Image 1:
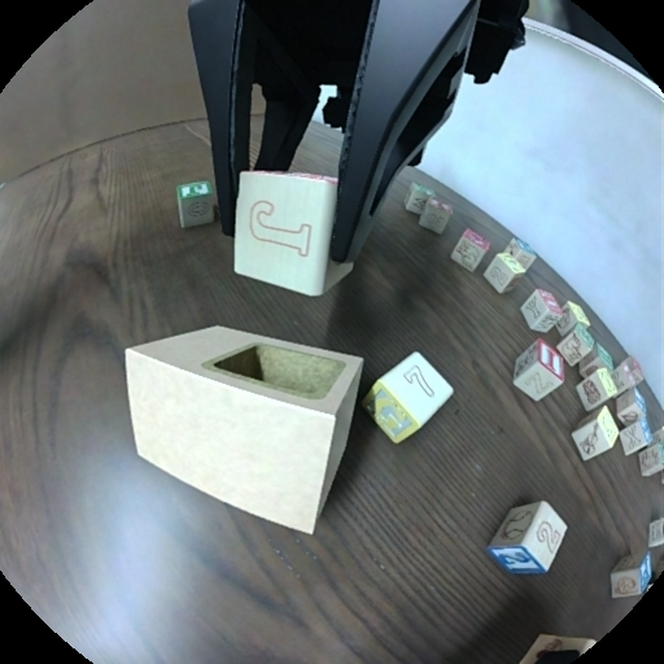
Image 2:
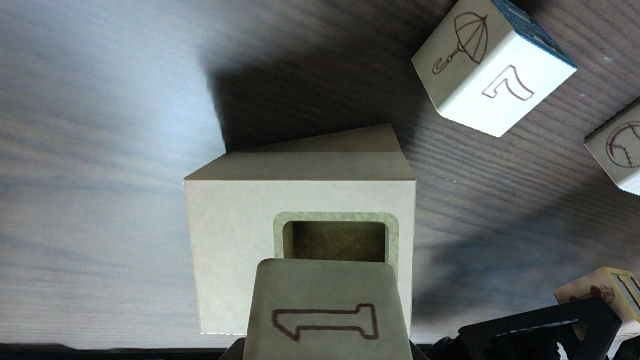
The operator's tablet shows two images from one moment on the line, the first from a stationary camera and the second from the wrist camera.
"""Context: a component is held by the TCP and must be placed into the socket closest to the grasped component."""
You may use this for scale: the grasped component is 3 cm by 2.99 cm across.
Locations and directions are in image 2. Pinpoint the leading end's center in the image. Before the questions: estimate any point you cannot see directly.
(322, 304)
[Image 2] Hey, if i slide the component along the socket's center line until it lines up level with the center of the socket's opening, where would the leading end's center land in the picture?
(331, 250)
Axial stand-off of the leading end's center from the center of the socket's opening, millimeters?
30.2 mm
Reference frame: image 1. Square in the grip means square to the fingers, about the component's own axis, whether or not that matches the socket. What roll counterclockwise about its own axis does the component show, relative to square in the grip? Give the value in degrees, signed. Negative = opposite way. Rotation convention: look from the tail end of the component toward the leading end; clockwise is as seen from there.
-5
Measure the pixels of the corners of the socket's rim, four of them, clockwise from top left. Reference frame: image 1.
(208, 365), (258, 344), (339, 362), (314, 395)
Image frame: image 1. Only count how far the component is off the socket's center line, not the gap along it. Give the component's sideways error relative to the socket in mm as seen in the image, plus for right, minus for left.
+1.1 mm
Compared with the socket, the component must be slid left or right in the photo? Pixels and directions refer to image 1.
Left
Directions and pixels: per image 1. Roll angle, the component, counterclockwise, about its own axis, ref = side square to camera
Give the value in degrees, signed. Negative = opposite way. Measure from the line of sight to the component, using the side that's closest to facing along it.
-27
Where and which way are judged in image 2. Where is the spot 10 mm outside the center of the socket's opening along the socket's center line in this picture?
(333, 286)
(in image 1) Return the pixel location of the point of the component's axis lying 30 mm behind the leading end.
(307, 176)
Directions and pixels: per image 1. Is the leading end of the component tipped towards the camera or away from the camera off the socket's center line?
Away
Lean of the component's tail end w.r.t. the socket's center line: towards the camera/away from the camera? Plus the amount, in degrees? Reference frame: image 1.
Towards, 21°
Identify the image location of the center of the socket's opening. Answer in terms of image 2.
(335, 270)
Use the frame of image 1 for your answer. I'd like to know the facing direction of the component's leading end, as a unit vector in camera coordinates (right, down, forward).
[-0.15, 0.83, 0.54]
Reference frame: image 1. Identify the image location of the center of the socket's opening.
(280, 364)
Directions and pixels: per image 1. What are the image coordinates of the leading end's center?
(296, 269)
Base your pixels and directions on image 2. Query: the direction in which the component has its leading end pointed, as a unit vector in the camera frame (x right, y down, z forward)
[-0.01, -0.58, 0.81]
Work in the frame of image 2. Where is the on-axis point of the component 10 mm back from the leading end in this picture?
(322, 342)
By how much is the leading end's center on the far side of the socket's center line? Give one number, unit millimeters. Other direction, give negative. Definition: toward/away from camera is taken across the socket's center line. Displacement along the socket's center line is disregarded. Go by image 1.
6.7
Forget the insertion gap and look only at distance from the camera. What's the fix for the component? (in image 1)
Move it toward the camera.
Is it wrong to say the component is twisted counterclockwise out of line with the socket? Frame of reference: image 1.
Yes
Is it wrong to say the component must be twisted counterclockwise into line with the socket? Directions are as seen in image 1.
No
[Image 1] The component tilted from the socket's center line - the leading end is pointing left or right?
Right
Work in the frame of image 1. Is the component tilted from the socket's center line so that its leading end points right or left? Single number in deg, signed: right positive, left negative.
3
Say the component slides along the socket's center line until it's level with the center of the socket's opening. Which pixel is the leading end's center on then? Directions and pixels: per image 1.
(284, 358)
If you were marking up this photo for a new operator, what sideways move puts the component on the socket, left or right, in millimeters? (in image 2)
Right, 2.3 mm
